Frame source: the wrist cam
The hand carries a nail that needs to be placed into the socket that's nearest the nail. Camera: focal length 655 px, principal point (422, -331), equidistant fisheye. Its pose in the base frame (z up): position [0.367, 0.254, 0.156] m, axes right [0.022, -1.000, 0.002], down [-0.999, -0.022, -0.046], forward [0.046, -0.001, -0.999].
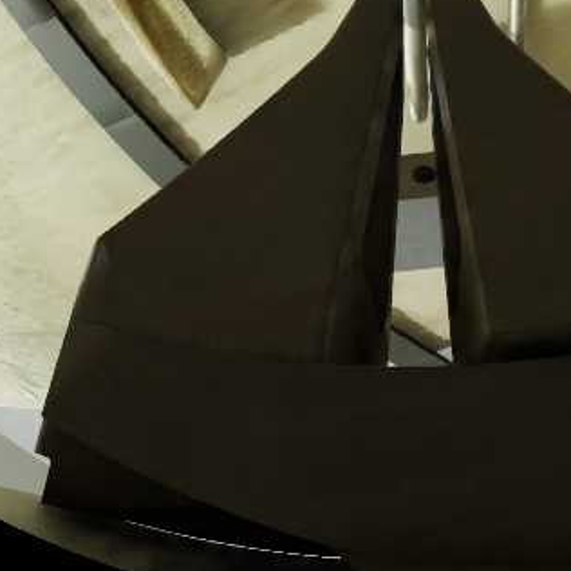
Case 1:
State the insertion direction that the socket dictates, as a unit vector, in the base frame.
[-0.98, -0.04, -0.21]

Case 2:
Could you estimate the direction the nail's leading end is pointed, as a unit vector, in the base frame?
[-0.89, -0.04, -0.46]

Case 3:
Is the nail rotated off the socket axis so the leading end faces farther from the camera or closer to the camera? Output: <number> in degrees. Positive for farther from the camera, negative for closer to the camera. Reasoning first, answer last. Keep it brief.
If it were straight, the nail would be seen about 41° from end-on
It's seen about 26° from end-on
Its tail end leans 41 - 26 = 15° closer to the camera, so its leading end points farther from the camera
So: 15

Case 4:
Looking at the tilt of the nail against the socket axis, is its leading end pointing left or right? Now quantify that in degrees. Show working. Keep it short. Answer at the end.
Leading end at (419, 117)
30 mm back along its center line: (417, 52)
If it were straight, that would be at (417, 24)
The difference has a component of 1.1 px left
At about 5.04 px/mm, that's 1.1 / 5.04 = 0.2 mm
Its tail end leans asin(0.2 / 30) = 0° that way
So: 0°

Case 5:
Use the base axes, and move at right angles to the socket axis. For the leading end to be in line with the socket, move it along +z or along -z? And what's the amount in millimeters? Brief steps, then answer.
Move right ≈ 0.6 mm, along [0.04, -1.00, -0.01]
Move farther from the camera ≈ -9.6 mm, along [0.21, 0.02, -0.98]
z: 0.6 × -0.01 + -9.6 × -0.98 = 9.4 mm
So: 9.4 mm +z

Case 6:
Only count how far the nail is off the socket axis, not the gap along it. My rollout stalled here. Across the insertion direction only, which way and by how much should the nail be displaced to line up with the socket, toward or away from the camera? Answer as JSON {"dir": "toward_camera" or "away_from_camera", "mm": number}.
{"dir": "toward_camera", "mm": 9.6}

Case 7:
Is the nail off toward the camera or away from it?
away
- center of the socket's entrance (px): (423, 174)
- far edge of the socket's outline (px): (423, 165)
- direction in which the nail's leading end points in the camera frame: [0.02, 0.91, 0.42]
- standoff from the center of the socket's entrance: 10.6 mm
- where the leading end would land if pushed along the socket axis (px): (420, 144)
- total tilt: 15°
